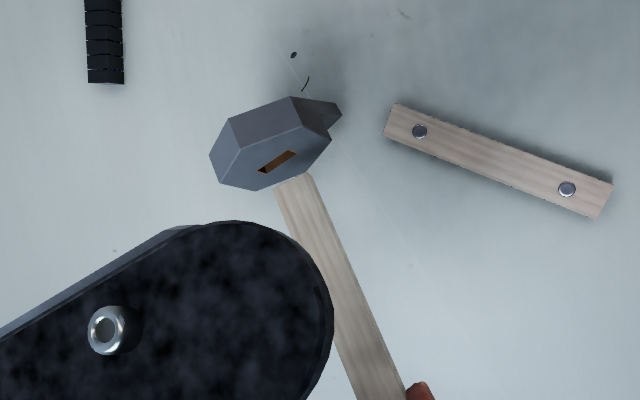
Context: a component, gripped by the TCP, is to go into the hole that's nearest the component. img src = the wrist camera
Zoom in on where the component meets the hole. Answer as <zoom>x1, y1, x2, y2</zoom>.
<zoom>130, 30, 410, 310</zoom>
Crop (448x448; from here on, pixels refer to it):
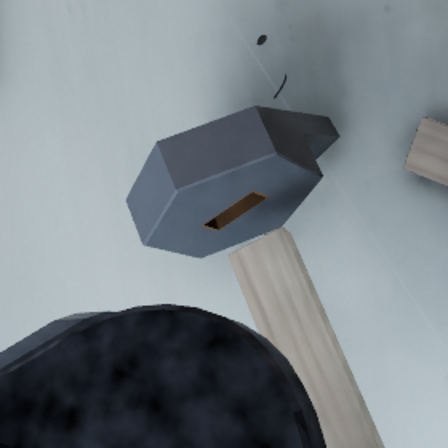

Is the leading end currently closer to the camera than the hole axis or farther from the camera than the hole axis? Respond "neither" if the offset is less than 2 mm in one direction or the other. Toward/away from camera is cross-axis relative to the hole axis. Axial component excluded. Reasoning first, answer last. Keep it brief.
Leading end at [259, 243], hole at [235, 211]
Gap along the axis ≈ 14.8 mm
Pushed straight in, it lands at [239, 198]
Its miss has a component of 10.8 px closer to the camera
Scale that way ≈ 1.52 px/mm
Offset = 10.8 / 1.52 = 7.1 mm
Answer: closer

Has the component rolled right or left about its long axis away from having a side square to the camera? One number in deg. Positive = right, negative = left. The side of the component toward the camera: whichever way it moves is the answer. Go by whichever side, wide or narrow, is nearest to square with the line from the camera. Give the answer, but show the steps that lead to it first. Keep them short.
Across its leading end, its midline runs from [231, 258] to [286, 229]
Square to the camera, that would run from [229, 256] to [288, 231]
So it's rolled about 13° left
Answer: -13

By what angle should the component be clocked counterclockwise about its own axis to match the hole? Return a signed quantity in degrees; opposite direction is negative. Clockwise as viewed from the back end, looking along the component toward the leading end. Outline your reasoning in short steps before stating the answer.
Across its leading end, its midline runs from [231, 258] to [286, 229]
Matched to the hole, that would run from [234, 259] to [284, 227]
So it's rolled about 11° clockwise
Answer: 11
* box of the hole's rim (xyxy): [203, 192, 266, 229]
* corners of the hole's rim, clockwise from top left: [203, 225], [252, 192], [266, 197], [219, 229]
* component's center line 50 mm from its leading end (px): [331, 414]
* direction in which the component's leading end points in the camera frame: [-0.38, -0.87, 0.32]
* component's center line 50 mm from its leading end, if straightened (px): [333, 414]
